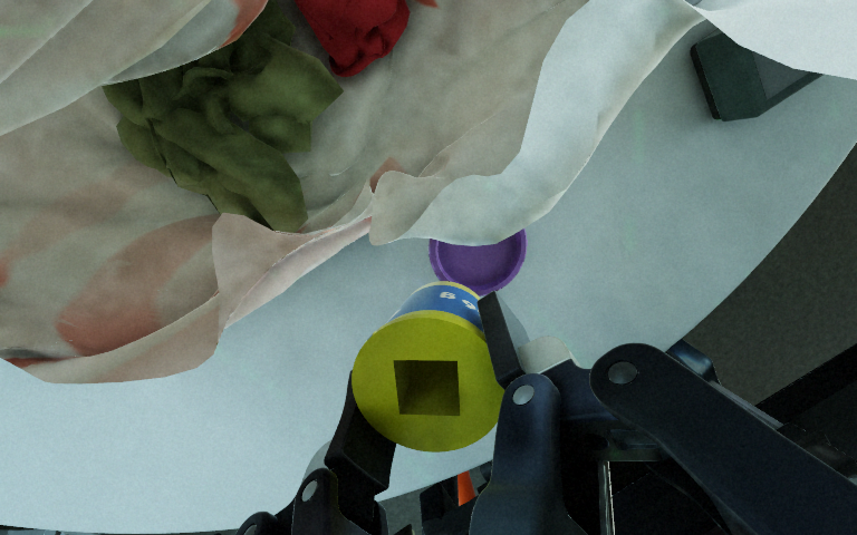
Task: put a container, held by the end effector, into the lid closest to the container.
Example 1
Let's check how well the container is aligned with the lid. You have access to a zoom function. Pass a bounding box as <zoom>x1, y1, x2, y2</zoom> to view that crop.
<zoom>310, 170, 570, 430</zoom>
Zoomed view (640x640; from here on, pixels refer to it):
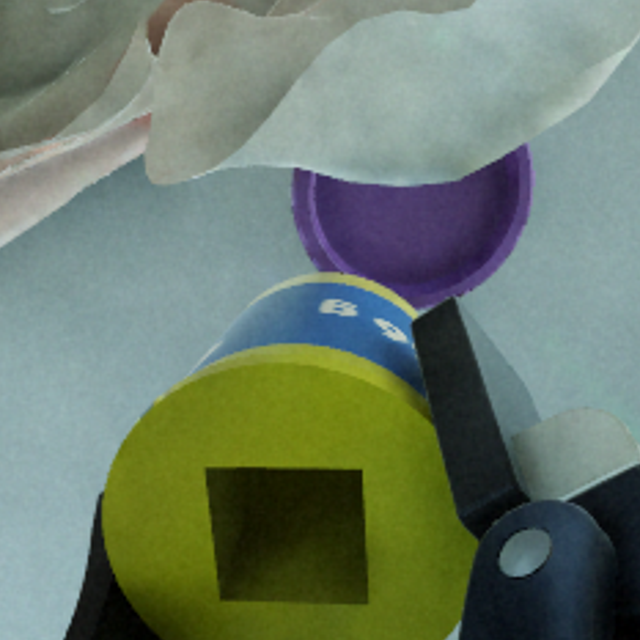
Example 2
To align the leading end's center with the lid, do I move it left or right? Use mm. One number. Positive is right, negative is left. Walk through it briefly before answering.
Leading end at (330, 372), lid at (415, 192)
Gap along the axis ≈ 32.5 mm
Pushed straight in, it lands at (310, 312)
Its miss has a component of 102.7 px left
Scale that way ≈ 4.78 px/mm
Offset = 102.7 / 4.78 = 21.5 mm
Answer: +21.5
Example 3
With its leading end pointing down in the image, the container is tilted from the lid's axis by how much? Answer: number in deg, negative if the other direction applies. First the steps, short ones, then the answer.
Leading end at (330, 372)
30 mm back along its center line: (312, 470)
If it were straight, that would be at (359, 456)
The difference has a component of 15.3 px down in the image
At about 6.47 px/mm, that's 15.3 / 6.47 = 2.4 mm
Its back end leans asin(2.4 / 30) = 5° that way, so its leading end points up in the image
Answer: -5
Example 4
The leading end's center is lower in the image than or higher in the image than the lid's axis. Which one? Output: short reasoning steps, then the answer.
Leading end at (330, 372), lid at (415, 192)
Gap along the axis ≈ 32.5 mm
Pushed straight in, it lands at (310, 312)
Its miss has a component of 117.7 px down in the image
Scale that way ≈ 4.67 px/mm
Offset = 117.7 / 4.67 = 25.2 mm
Answer: lower
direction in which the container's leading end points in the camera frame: [0.13, -0.32, 0.94]
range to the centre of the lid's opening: 17.9 cm
